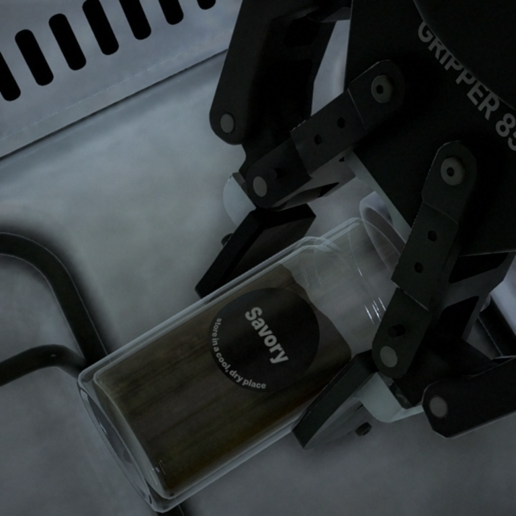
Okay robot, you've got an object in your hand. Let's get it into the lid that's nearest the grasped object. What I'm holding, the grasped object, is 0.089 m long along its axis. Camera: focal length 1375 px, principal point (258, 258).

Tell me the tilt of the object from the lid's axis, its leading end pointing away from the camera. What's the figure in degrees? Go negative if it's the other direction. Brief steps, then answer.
If it were straight, the object would be seen about 79° from end-on
It's seen about 71° from end-on
Its back end leans 79 - 71 = 8° closer to the camera, so its leading end points farther from the camera
Final answer: 8
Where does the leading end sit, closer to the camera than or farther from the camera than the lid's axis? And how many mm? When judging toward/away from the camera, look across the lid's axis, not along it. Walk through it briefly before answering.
Leading end at (387, 277), lid at (403, 267)
Gap along the axis ≈ 5.5 mm
Pushed straight in, it lands at (403, 266)
Its miss has a component of 0.0 px closer to the camera
Scale that way ≈ 0.7 px/mm
Offset = 0.0 / 0.7 = 0.0 mm
Final answer: 0.0 mm
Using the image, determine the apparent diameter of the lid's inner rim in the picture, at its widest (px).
141
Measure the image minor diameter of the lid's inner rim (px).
28
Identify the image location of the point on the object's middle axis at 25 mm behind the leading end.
(314, 322)
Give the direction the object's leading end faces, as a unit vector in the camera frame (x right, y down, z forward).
[0.83, -0.50, 0.26]
